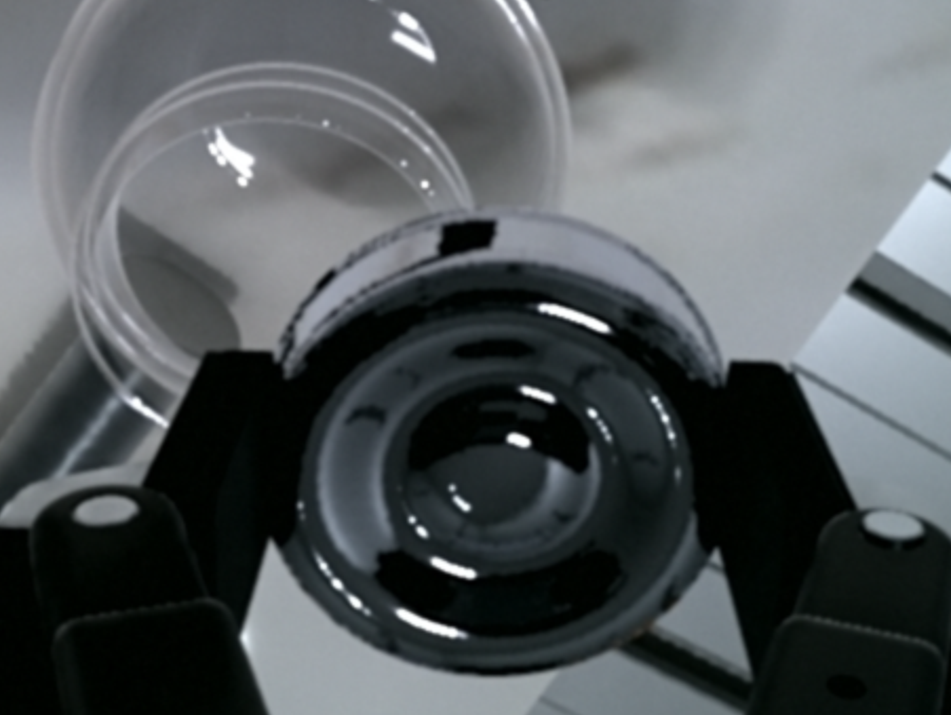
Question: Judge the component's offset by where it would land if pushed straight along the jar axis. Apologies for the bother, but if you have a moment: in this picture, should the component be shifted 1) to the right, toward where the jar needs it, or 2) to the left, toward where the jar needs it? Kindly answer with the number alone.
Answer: 2
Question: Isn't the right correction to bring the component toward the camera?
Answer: Yes
